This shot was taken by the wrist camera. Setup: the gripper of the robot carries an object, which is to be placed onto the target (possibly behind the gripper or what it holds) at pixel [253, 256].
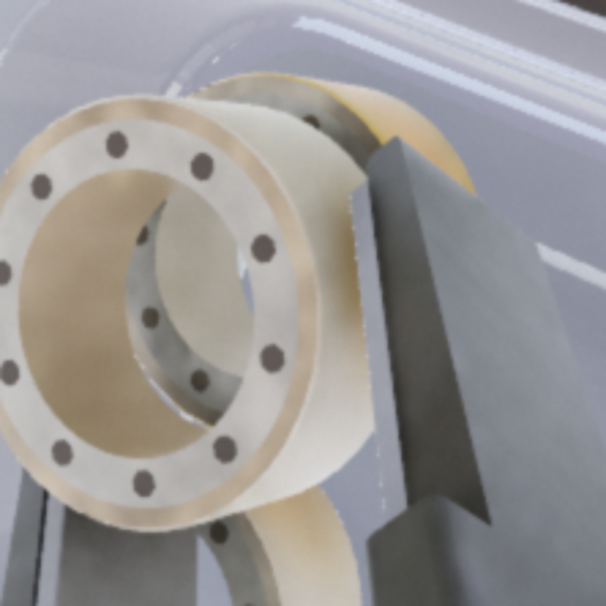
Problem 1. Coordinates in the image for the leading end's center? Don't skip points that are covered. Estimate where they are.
(232, 303)

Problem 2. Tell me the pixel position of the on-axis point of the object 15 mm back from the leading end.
(147, 312)

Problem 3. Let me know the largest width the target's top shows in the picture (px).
370 px

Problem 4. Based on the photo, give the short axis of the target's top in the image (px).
307 px

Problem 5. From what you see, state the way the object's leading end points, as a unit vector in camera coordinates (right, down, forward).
[0.50, -0.02, 0.87]

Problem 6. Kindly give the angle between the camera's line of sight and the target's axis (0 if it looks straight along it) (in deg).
32.4°

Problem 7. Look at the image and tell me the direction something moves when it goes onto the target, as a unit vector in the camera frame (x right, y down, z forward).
[0.51, 0.00, 0.86]

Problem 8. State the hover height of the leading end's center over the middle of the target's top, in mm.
12.8 mm

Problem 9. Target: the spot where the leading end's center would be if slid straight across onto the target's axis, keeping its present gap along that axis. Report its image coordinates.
(188, 257)

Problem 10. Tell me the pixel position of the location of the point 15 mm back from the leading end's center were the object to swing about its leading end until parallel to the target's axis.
(146, 308)

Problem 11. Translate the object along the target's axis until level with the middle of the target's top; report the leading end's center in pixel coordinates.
(296, 299)

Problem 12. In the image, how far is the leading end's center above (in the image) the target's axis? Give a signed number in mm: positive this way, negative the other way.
-5.0

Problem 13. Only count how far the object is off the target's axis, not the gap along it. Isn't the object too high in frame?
No

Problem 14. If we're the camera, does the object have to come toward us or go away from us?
away from us

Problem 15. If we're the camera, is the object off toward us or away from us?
toward us

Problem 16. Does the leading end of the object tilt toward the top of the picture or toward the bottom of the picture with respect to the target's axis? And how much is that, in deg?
up, 1.2°

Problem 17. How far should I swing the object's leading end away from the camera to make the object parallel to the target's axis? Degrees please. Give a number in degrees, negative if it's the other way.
-0.6

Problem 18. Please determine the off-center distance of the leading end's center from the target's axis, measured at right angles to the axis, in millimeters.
7.3 mm
